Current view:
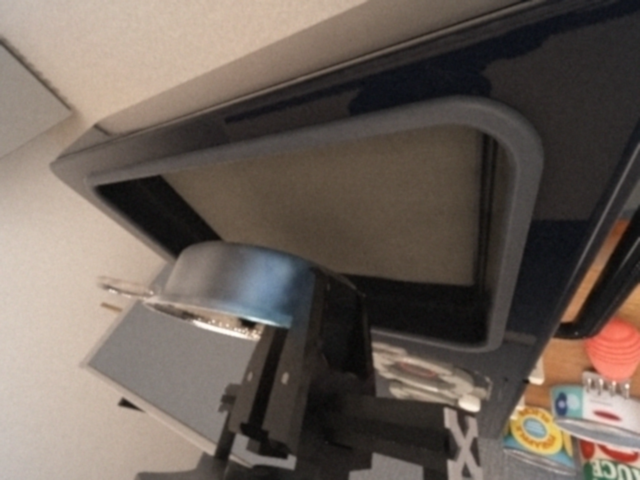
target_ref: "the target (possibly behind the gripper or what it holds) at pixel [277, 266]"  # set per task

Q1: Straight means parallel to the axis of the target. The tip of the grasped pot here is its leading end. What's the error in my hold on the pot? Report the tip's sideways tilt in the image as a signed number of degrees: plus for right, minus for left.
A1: -11°
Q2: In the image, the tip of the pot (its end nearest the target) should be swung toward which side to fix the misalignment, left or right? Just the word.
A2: right
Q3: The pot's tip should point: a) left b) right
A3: b
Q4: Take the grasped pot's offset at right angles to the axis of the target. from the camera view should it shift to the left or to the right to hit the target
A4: to the left
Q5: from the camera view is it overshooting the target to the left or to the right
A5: to the right
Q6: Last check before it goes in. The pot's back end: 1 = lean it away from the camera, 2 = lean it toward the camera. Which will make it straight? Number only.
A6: 2
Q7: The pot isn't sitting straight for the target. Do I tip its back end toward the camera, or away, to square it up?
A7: Toward
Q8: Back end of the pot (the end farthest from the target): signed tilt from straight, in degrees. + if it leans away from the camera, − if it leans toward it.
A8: 5°
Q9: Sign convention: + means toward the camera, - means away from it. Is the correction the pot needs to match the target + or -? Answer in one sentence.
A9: The correction is -.
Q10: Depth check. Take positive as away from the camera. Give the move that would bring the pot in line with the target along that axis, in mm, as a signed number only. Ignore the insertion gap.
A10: +8.2
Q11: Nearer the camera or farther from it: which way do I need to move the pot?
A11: Farther from it.
